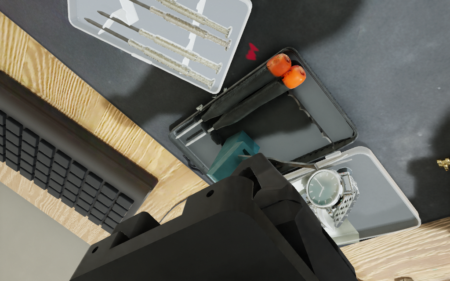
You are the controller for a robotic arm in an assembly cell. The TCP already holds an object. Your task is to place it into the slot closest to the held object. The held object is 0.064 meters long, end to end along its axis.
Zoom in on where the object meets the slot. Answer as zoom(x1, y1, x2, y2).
zoom(200, 110, 300, 210)
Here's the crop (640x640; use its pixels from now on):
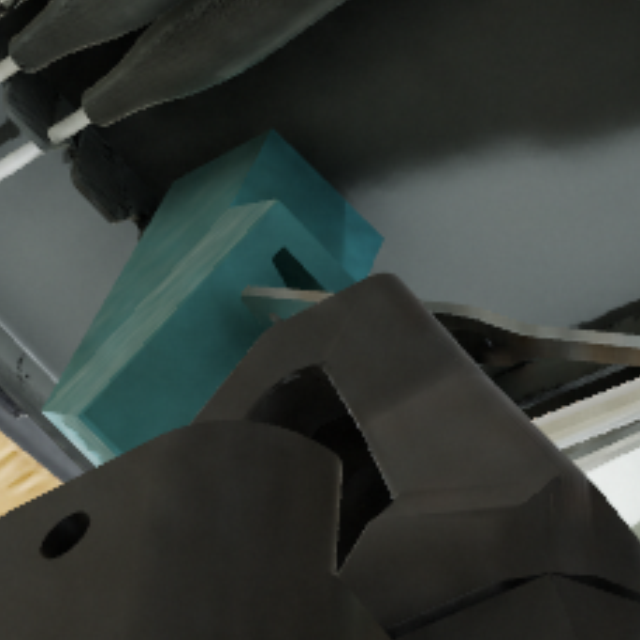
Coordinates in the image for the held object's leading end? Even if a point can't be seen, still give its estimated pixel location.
(257, 314)
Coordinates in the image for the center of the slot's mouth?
(301, 284)
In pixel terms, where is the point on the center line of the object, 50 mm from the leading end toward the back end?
(612, 349)
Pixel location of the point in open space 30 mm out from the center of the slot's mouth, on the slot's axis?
(427, 275)
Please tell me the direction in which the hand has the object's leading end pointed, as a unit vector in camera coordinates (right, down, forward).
[-0.52, -0.01, 0.85]
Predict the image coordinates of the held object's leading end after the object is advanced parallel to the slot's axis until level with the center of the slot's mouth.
(252, 314)
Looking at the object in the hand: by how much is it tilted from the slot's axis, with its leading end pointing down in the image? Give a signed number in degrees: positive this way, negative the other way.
-5
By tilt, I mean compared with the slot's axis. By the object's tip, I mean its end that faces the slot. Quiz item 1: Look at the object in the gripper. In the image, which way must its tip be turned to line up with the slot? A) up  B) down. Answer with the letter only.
B
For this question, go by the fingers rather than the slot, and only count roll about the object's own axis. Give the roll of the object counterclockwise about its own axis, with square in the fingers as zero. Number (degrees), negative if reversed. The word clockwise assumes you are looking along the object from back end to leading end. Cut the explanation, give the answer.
0
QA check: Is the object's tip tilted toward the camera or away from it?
The tip is tilted 14° toward the camera.
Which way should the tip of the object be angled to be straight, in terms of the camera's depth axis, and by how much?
Away from the camera, 14°
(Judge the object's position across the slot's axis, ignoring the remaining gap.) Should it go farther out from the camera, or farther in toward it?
Farther out from the camera, 5 mm.
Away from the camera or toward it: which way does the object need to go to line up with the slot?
away
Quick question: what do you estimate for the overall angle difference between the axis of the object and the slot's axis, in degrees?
14°
